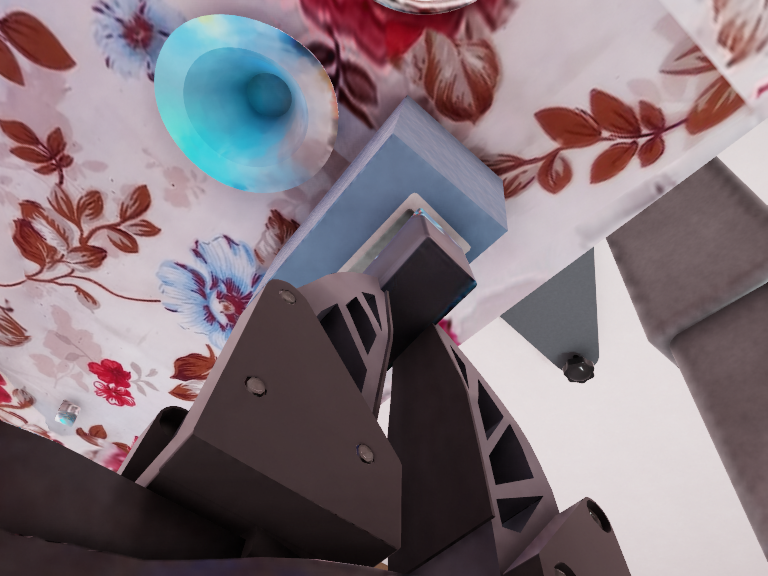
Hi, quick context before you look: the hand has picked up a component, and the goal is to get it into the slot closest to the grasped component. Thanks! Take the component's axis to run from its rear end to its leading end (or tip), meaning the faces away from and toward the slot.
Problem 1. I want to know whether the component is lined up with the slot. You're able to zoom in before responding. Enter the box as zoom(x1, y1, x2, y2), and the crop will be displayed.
zoom(270, 150, 550, 430)
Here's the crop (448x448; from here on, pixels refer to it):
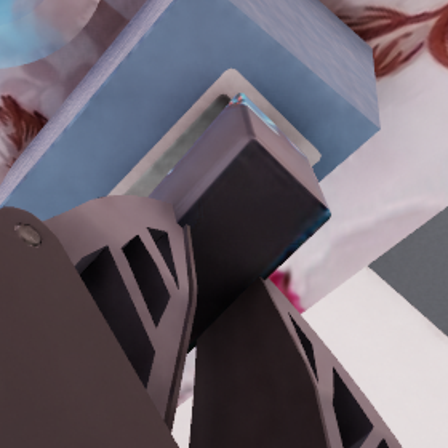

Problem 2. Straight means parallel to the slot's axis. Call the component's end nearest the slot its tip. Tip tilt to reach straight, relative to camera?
12° toward the camera.

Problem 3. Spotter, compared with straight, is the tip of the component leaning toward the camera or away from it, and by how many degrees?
Away from the camera, 12°

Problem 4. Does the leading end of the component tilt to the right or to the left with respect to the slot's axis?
left

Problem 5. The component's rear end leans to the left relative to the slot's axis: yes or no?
no

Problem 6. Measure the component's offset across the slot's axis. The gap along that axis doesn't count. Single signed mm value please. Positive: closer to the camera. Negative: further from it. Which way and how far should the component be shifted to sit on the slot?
-5.5

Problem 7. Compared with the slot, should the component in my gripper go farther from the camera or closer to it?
It should go farther from the camera.

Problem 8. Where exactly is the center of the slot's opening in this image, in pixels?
(189,198)

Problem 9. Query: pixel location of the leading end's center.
(201,205)

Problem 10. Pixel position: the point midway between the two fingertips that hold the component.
(219,223)

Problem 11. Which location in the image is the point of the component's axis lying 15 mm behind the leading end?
(204,240)

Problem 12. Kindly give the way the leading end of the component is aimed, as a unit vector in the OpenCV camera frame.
[-0.02, -0.42, 0.91]

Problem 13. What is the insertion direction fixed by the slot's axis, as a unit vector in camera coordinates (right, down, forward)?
[0.14, -0.58, 0.80]

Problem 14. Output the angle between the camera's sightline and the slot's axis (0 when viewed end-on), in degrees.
35

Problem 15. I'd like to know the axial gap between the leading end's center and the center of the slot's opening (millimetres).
9.3

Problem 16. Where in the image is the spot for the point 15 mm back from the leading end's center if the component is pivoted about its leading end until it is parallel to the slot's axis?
(190,253)

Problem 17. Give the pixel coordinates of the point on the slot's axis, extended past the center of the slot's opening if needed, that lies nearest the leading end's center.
(182,225)

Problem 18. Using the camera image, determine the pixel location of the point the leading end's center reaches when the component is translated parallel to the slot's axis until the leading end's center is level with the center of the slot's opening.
(207,179)

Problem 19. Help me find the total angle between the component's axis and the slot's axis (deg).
14
